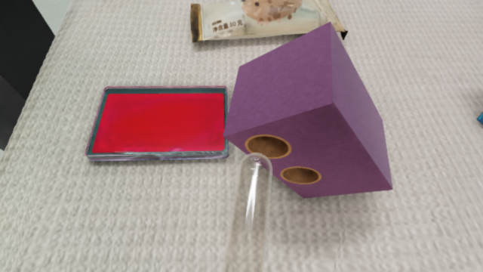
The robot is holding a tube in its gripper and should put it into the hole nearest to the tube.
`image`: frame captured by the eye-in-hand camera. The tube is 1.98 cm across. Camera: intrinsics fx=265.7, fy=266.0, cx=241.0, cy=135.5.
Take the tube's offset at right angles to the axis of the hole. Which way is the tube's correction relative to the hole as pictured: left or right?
Right
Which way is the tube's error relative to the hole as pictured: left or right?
Left
